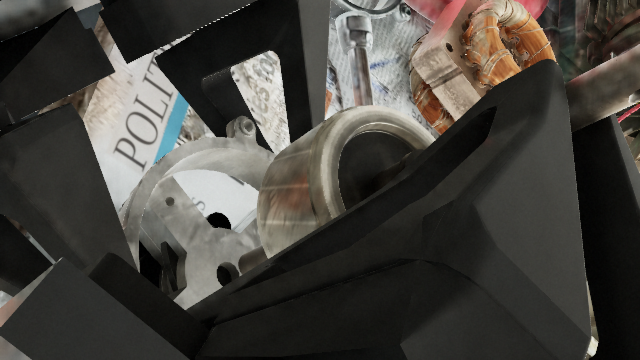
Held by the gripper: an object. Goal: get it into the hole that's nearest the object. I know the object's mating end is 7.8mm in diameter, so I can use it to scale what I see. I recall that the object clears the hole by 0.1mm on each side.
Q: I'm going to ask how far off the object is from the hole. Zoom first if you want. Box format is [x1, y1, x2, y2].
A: [200, 230, 300, 330]
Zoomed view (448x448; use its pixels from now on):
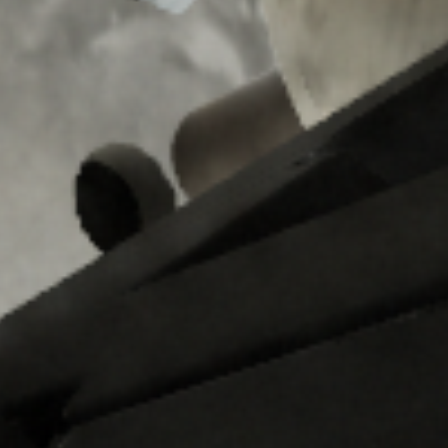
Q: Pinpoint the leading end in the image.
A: [222, 160]
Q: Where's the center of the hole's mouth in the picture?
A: [126, 203]
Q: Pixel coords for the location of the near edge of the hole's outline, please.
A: [80, 223]
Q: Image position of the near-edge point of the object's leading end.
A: [177, 180]
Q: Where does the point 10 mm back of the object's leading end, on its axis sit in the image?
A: [300, 121]
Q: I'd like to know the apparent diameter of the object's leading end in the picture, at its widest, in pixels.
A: 117
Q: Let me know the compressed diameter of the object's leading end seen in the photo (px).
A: 98
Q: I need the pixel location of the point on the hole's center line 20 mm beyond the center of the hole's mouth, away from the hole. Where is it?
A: [309, 123]
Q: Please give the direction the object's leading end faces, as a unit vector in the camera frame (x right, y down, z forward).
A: [-0.57, 0.34, 0.75]
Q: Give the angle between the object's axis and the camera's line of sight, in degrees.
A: 33.3
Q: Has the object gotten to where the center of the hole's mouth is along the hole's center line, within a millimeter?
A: no
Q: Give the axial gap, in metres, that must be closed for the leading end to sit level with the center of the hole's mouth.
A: 0.0065 m
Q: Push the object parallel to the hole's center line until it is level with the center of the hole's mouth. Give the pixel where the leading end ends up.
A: [166, 185]
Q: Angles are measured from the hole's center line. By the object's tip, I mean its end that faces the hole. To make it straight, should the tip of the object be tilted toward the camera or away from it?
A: The tip should be tilted 6.6° toward the camera.
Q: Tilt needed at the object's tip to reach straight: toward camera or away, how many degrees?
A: Toward, 6.6°
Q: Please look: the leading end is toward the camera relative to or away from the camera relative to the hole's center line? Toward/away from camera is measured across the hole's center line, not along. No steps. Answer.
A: away
